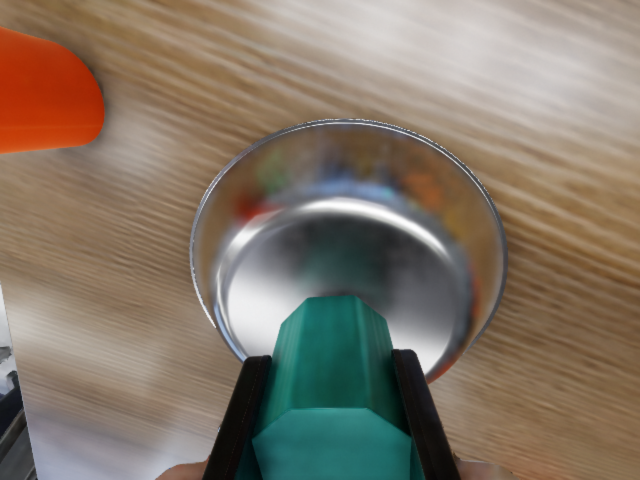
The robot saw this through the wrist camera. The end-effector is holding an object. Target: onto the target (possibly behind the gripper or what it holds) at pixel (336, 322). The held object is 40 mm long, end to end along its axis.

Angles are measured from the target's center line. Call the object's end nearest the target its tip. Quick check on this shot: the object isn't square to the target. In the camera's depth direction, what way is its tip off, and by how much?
Away from the camera, 2°
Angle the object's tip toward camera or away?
toward
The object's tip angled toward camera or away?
away
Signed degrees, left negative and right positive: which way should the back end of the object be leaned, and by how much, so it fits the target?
-3°
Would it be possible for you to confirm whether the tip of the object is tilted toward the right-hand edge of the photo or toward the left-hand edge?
It is tilted toward the left-hand edge.
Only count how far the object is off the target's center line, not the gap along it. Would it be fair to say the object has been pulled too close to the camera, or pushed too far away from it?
pushed
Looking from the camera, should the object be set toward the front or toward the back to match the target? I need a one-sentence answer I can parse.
It should be set toward the front.
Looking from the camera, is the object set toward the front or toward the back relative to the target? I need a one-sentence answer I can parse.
It is set toward the back.
